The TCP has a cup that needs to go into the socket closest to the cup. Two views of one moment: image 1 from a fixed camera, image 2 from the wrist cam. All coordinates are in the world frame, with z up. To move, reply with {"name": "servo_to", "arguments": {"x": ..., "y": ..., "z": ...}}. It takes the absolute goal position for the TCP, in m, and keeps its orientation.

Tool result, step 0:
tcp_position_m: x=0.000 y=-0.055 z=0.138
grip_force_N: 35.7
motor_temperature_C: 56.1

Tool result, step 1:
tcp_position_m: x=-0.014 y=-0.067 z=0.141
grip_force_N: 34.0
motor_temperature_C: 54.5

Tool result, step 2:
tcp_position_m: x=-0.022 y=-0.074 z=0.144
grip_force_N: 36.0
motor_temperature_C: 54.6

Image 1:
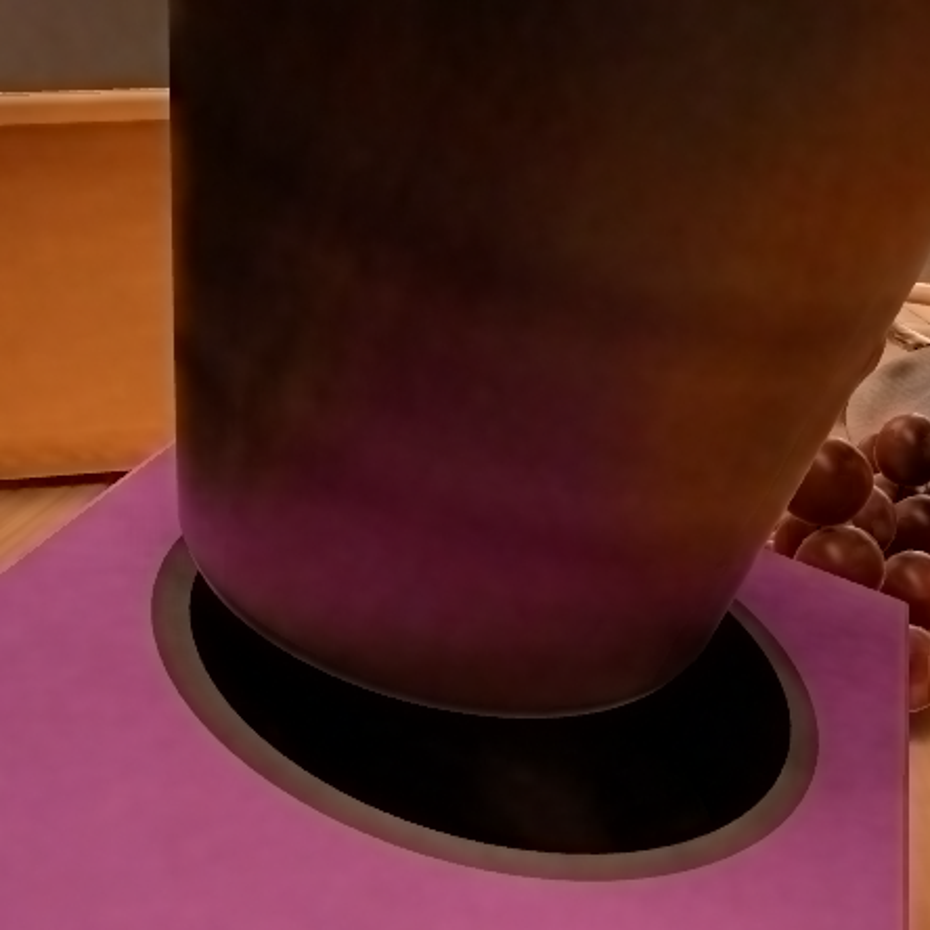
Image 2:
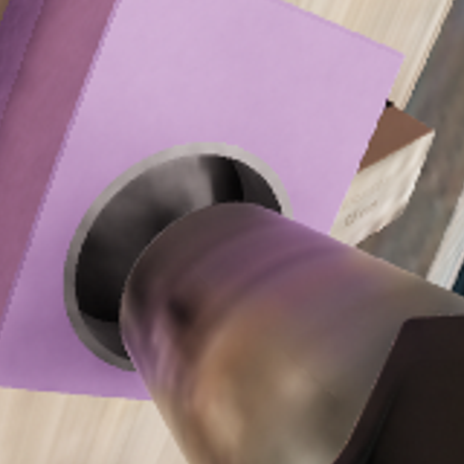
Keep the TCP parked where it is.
{"name": "servo_to", "arguments": {"x": -0.022, "y": -0.074, "z": 0.144}}
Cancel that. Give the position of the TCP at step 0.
x=0.000 y=-0.055 z=0.138
